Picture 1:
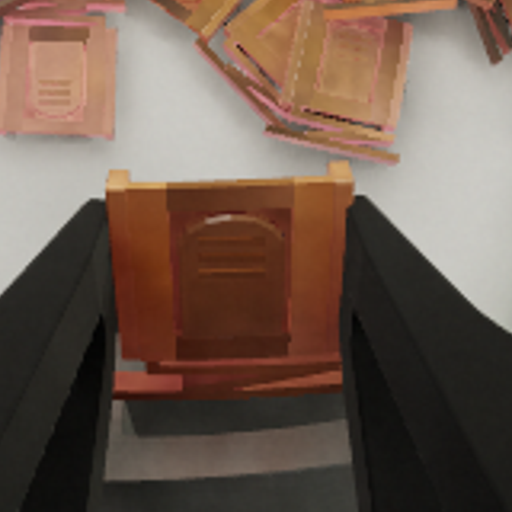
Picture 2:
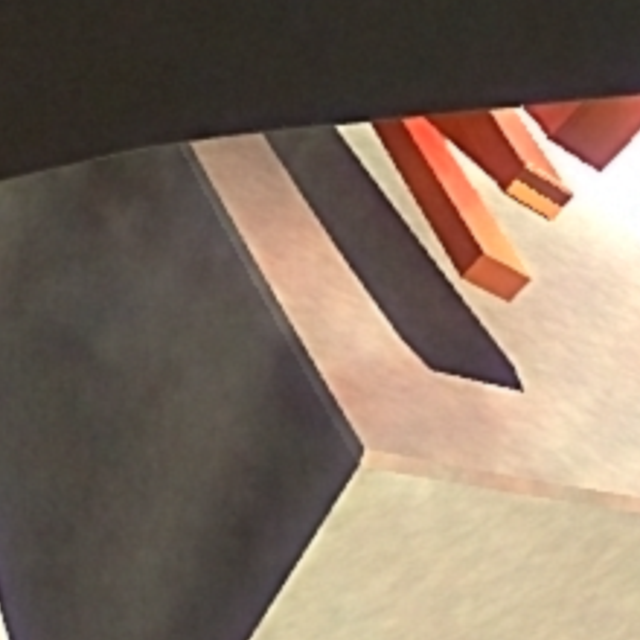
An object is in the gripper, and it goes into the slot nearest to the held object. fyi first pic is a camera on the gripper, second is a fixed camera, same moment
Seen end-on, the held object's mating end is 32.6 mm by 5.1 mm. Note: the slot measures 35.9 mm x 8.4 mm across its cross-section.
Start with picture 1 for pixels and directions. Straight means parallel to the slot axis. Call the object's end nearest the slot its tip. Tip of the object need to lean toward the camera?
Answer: No
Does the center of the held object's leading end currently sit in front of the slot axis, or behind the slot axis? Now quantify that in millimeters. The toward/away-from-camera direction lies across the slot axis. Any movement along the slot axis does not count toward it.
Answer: behind, 0.3 mm
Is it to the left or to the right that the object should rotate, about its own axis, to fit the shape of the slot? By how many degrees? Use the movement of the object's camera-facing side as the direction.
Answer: left, 1°
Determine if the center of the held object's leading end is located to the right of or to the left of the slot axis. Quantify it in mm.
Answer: left, 1.7 mm
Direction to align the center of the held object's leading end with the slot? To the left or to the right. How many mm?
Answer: right, 1.7 mm
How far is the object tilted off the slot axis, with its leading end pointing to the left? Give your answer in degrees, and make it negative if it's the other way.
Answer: 6
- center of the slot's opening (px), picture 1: x=248, y=408
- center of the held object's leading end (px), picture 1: x=232, y=389
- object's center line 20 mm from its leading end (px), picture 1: x=231, y=282
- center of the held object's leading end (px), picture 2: x=383, y=120
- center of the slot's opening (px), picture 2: x=351, y=203
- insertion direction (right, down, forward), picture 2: [-0.52, 0.83, 0.20]
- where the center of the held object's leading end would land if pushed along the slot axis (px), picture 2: x=342, y=189
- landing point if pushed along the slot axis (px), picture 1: x=236, y=408
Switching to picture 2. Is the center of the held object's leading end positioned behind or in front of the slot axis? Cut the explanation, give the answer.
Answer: behind
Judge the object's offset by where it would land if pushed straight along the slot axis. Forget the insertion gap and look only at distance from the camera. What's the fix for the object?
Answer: Move it toward the camera.
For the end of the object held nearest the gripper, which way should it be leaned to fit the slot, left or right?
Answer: left
